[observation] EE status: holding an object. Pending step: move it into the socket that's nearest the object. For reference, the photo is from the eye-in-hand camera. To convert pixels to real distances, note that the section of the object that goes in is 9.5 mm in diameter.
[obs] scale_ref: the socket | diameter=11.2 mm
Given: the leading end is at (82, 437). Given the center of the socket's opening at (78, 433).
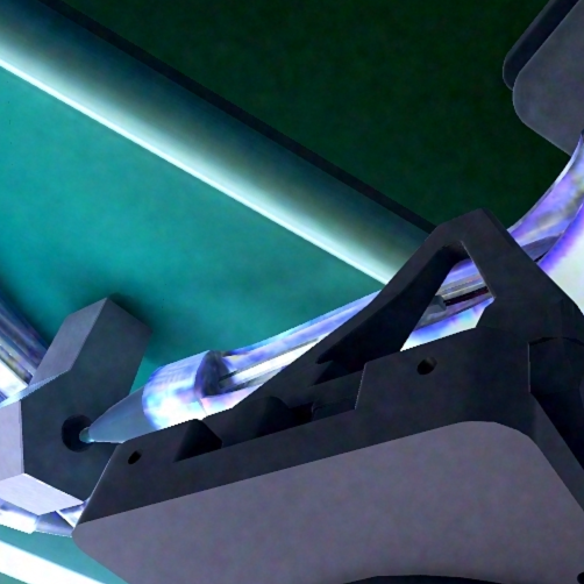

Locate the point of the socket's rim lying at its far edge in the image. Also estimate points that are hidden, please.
(95, 427)

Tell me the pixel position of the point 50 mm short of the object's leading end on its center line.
(215, 385)

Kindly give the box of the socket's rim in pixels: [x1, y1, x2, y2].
[61, 414, 95, 452]

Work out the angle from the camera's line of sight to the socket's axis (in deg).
35°

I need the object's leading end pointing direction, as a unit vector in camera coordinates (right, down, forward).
[-0.87, 0.36, 0.33]

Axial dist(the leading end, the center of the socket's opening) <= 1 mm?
Yes

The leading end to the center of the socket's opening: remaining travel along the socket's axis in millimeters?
1 mm

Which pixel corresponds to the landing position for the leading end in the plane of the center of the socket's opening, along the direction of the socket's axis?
(80, 437)

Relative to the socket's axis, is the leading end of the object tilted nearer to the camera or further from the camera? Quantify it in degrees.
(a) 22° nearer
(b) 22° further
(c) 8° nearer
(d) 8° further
c

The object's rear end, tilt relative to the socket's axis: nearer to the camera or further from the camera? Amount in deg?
Further, 8°

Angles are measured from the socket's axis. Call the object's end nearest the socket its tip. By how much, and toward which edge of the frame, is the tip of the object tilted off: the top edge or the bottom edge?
2° toward the bottom edge
